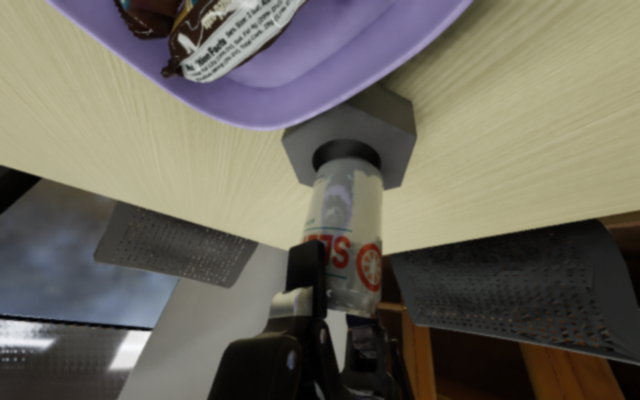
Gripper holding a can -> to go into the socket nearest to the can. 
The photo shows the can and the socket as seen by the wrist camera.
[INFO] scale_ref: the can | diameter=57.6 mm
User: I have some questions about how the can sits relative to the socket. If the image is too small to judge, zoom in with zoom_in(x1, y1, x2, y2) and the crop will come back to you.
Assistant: zoom_in(210, 70, 490, 350)
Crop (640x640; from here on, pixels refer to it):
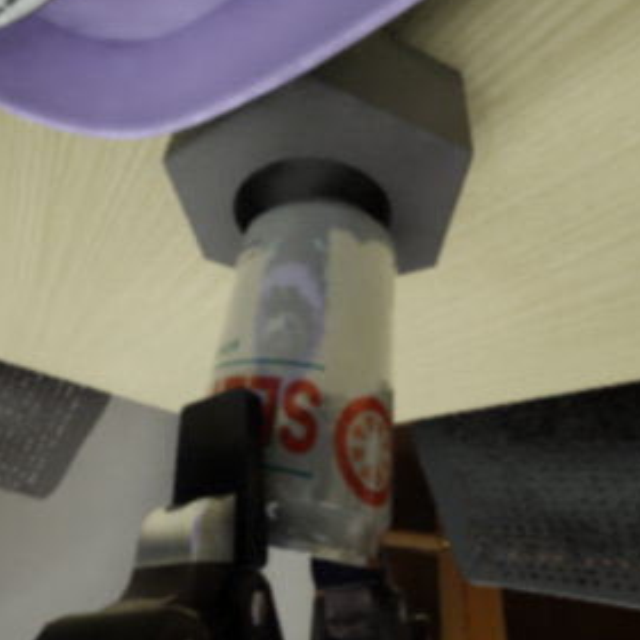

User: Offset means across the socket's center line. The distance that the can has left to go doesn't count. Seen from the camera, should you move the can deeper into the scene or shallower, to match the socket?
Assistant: Shallower

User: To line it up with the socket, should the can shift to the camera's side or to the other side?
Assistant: the camera's side

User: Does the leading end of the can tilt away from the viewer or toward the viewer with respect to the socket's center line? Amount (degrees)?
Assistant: toward, 1 degree

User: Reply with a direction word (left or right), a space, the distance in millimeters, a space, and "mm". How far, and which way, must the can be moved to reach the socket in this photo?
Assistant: left 4 mm
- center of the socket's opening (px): (309, 219)
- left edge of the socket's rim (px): (233, 212)
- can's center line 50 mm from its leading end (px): (303, 356)
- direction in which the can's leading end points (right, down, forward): [0.18, -0.86, 0.48]
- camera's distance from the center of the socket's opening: 16.4 cm
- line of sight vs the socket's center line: 49 degrees
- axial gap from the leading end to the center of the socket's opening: 2 mm
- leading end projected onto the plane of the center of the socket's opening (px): (319, 233)
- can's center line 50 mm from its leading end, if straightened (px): (307, 356)
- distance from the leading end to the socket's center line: 9 mm
